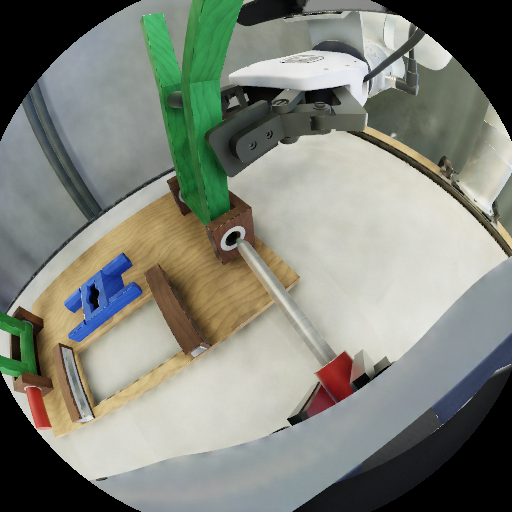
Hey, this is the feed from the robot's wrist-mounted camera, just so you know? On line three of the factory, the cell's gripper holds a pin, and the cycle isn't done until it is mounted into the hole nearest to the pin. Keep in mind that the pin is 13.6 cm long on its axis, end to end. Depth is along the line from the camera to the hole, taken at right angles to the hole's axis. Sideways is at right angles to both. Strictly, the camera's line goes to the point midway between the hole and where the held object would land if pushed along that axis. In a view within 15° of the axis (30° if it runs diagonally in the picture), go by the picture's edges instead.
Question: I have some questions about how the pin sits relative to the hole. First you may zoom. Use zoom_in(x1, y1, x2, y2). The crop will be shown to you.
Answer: zoom_in(190, 200, 290, 300)
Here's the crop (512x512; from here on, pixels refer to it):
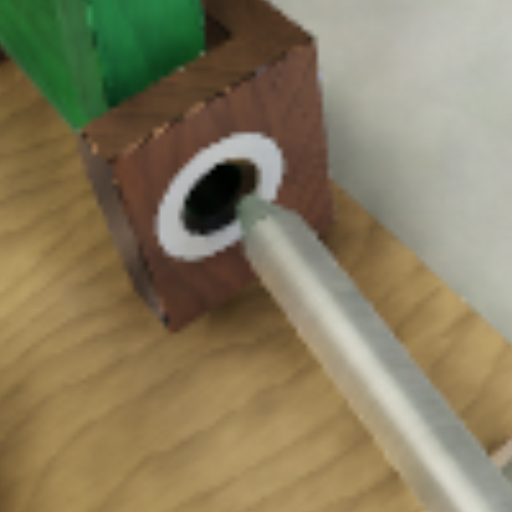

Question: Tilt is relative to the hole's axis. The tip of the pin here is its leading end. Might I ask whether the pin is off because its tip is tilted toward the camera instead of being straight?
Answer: No

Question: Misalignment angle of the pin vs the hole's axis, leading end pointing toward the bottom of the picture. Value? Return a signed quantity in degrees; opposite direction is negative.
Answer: -6

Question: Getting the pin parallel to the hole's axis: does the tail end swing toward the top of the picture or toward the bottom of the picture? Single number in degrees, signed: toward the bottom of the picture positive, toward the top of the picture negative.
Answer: -6

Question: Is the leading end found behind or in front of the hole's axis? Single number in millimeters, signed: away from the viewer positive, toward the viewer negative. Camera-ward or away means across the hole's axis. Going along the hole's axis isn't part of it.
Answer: +1.7
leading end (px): x=248, y=203
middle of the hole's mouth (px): x=220, y=197
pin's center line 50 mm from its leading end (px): x=453, y=478
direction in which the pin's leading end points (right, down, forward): [-0.50, -0.64, 0.58]
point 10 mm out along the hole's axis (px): x=263, y=241
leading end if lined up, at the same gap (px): x=232, y=209
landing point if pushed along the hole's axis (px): x=236, y=191
